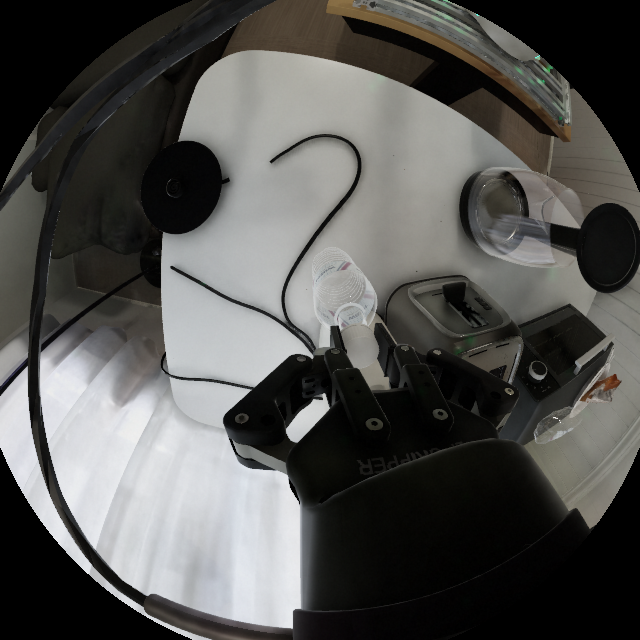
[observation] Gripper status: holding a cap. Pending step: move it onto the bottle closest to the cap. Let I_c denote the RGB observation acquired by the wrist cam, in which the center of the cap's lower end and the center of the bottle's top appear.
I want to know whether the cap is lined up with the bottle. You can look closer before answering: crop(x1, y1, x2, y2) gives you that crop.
crop(320, 280, 420, 380)
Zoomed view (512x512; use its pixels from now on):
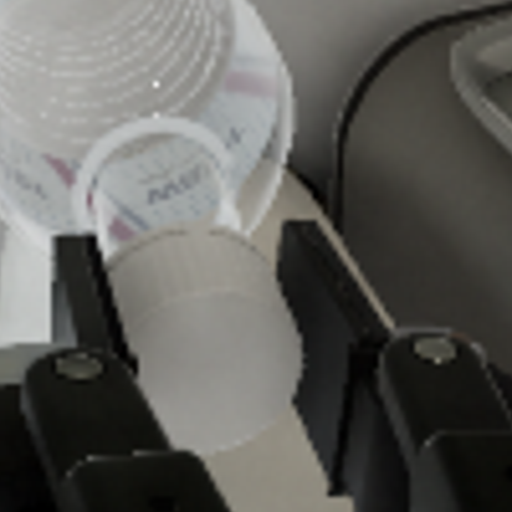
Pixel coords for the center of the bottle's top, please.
(173, 244)
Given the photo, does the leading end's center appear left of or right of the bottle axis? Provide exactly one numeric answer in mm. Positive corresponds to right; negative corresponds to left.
-1.6
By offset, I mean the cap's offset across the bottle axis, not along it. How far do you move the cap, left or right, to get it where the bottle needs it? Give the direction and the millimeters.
1.6 mm right
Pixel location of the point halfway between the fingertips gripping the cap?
(183, 291)
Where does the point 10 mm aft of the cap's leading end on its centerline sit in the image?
(195, 344)
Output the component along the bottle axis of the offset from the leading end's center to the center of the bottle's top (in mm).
19.2
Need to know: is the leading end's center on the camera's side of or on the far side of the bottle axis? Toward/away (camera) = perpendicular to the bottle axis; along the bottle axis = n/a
Camera's side
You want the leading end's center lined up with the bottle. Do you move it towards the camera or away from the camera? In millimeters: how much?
1.6 mm away
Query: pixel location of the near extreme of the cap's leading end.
(155, 227)
